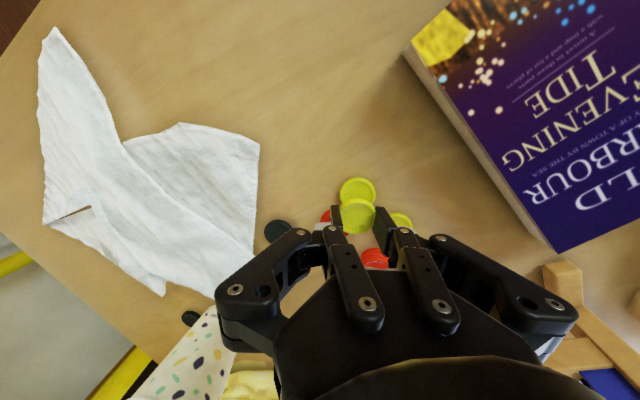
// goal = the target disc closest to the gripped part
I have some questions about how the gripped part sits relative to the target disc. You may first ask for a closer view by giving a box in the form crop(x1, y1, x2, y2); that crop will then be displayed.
crop(290, 150, 390, 250)
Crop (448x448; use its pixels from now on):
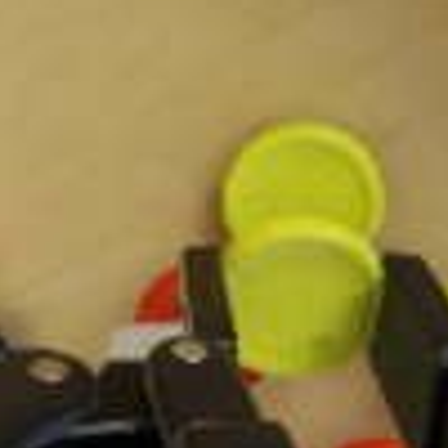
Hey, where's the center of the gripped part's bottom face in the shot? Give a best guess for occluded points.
[293, 290]
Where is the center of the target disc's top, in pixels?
[301, 206]
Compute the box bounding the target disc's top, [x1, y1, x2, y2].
[220, 130, 384, 277]
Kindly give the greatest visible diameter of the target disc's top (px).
163
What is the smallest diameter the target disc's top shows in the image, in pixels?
145
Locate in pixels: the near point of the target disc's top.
[300, 130]
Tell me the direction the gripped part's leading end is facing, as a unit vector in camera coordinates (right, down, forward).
[0.02, -0.51, 0.86]
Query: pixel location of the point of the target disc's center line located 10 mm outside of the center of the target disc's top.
[302, 227]
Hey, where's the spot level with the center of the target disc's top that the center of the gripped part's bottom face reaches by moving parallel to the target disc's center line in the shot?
[293, 237]
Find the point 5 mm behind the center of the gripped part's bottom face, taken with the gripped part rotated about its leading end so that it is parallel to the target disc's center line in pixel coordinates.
[294, 304]
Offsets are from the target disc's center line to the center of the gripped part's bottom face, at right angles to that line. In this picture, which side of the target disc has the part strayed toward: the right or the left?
It has strayed toward the left.
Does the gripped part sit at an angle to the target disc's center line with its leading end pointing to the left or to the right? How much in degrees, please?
6.5° left
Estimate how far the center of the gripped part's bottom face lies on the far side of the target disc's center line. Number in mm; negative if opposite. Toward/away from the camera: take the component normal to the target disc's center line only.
+6.7
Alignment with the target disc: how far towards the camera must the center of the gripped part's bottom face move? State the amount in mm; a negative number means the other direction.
+6.7
